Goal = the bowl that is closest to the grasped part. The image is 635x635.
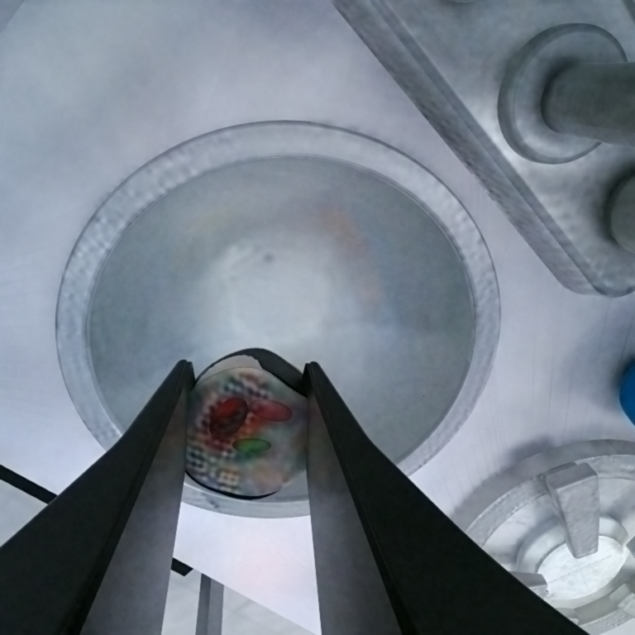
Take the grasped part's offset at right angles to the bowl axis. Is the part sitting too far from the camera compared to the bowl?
No

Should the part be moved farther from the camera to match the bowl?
Yes

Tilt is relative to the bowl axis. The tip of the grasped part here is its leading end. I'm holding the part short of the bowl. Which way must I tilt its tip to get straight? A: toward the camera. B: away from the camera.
A

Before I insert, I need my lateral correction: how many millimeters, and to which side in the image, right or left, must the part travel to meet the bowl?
12 mm, right

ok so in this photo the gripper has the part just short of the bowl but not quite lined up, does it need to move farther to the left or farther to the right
farther to the right
